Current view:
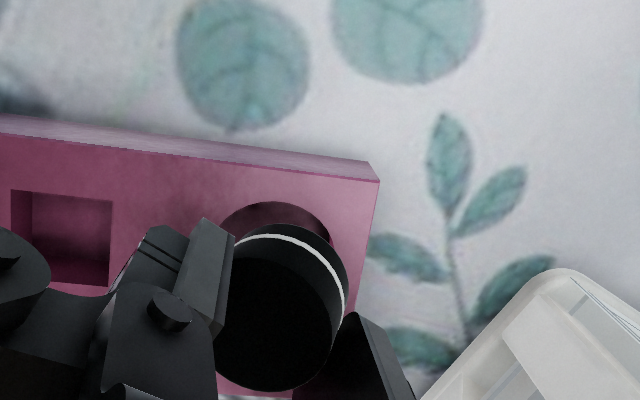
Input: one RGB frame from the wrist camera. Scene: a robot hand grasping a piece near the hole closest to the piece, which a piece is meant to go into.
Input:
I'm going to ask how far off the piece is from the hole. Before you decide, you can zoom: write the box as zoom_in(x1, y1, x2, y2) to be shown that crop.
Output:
zoom_in(160, 110, 450, 400)
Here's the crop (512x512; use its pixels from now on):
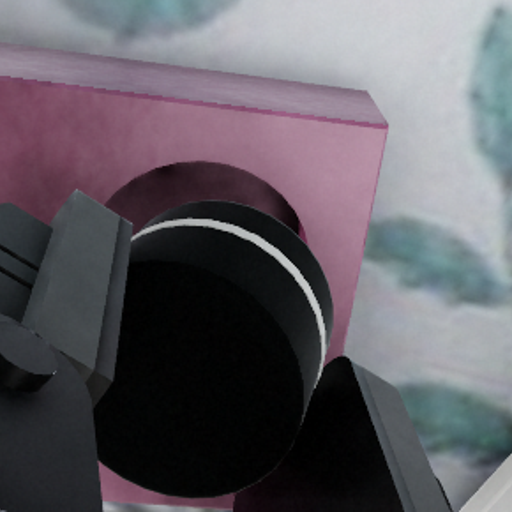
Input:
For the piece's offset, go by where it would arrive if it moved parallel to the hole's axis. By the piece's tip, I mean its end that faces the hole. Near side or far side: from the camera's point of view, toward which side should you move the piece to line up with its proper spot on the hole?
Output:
Near side
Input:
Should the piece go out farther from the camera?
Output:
No
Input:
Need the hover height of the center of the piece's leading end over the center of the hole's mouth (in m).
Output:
0.007
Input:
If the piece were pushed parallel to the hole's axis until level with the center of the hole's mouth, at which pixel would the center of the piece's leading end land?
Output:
(224, 272)
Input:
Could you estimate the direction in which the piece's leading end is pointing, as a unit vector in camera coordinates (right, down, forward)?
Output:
[0.23, -0.32, 0.92]
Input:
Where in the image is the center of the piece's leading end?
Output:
(227, 299)
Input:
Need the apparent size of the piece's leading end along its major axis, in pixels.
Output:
221
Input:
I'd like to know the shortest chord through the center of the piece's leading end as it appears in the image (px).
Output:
190
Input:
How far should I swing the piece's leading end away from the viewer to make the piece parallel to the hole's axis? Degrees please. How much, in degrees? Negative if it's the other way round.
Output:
-1
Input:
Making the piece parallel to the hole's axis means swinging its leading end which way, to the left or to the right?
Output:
Left
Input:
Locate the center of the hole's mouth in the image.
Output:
(197, 268)
